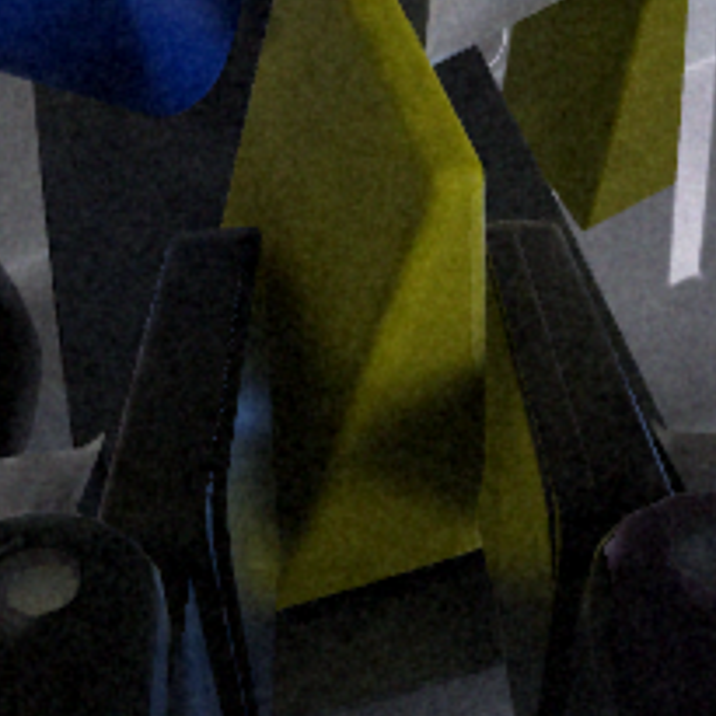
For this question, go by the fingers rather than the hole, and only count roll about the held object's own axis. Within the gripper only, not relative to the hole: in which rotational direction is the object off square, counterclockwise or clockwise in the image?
Counterclockwise
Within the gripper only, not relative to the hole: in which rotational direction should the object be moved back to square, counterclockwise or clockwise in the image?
Clockwise
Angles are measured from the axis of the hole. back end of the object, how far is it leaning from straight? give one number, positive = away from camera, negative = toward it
+2°
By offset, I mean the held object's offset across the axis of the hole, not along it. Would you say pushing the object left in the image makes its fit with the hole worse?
Yes
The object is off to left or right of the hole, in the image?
Left
